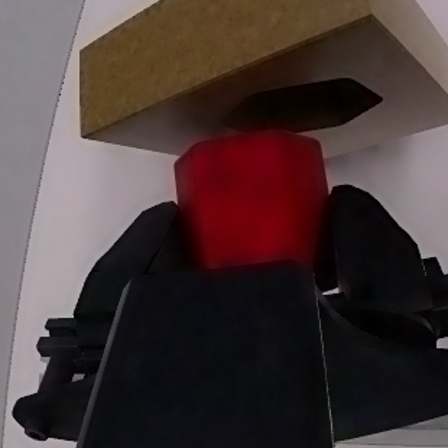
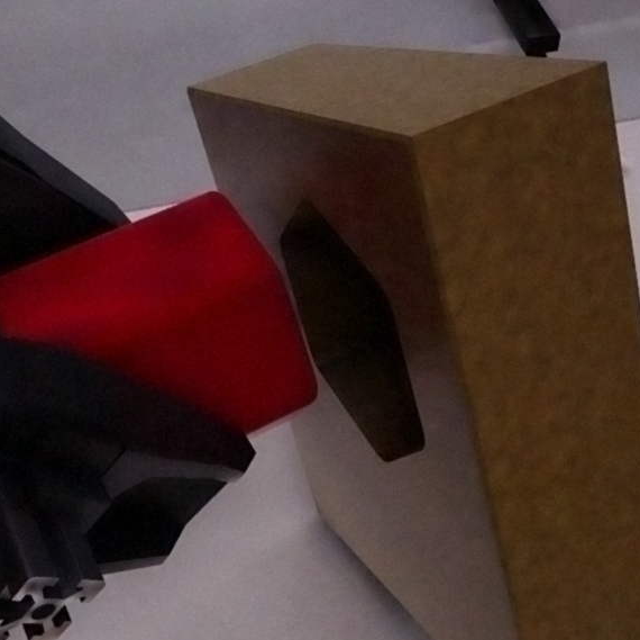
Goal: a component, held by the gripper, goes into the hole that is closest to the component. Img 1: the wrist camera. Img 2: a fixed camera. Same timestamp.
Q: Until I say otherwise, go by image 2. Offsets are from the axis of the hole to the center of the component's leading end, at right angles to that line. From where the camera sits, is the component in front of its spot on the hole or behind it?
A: behind
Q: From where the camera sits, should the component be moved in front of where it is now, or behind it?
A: in front
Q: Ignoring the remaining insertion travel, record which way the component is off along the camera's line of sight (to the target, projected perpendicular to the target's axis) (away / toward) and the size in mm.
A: Away, 15 mm
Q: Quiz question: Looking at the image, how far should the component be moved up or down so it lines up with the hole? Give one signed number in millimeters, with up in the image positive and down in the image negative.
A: -10 mm
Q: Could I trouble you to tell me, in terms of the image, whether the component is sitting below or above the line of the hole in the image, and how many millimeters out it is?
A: Above, 10 mm
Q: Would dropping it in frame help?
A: Yes
